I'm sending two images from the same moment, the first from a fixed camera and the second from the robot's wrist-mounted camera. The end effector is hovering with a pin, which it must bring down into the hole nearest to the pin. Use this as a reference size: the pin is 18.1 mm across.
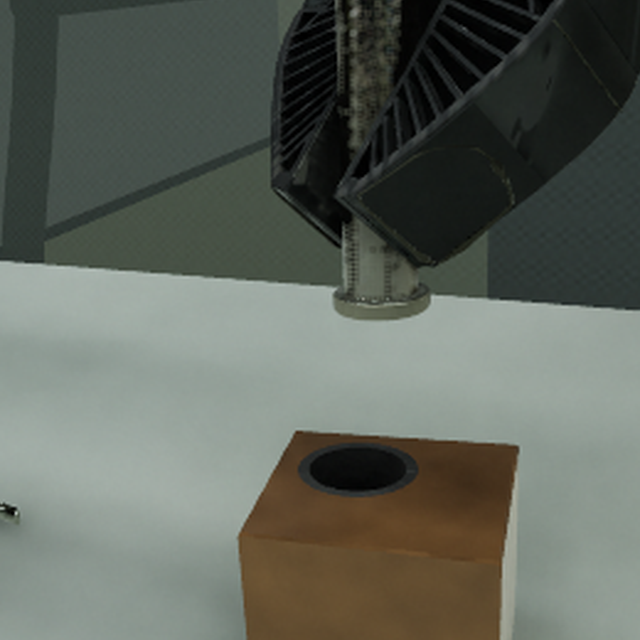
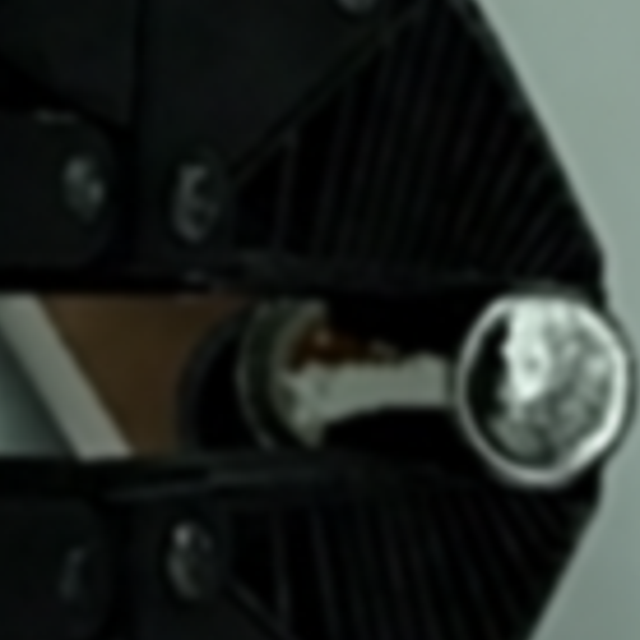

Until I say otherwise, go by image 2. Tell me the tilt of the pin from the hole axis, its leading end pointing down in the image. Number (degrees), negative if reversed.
-1
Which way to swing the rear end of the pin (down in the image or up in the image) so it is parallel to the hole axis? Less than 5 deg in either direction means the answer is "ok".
ok
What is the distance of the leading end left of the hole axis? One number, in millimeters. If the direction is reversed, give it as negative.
+4
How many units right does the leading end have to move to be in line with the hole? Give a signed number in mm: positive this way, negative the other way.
+4
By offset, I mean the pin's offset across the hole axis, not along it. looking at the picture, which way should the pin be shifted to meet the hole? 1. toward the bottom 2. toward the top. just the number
1
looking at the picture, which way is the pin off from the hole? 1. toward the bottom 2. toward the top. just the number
2
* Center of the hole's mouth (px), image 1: x=357, y=468
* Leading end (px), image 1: x=381, y=308
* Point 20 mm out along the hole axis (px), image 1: x=353, y=380
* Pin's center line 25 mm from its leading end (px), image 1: x=379, y=179
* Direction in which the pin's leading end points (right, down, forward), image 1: [0.13, 0.93, 0.35]
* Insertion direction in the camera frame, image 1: [0.14, 0.91, 0.38]
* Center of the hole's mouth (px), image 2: x=285, y=414
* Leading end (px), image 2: x=333, y=373
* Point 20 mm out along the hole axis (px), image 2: x=333, y=416
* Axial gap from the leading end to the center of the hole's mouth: 35 mm
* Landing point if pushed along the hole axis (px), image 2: x=248, y=375
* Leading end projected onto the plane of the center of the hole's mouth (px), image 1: x=385, y=468
